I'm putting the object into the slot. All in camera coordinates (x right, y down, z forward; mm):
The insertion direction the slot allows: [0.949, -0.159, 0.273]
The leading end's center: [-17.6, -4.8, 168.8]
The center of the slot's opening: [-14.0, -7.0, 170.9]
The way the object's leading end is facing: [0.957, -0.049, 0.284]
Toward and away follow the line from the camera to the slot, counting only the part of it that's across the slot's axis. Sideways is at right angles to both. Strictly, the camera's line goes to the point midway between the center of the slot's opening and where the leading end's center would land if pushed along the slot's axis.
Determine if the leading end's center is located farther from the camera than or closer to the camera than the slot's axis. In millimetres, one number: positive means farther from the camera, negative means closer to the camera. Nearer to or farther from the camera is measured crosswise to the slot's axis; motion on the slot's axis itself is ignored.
-1.0
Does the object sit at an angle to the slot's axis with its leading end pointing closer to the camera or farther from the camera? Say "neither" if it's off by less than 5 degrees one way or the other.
neither
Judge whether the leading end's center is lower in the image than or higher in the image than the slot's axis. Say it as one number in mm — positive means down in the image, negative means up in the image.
1.6
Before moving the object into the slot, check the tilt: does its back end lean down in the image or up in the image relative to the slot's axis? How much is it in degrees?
6.4 degrees up
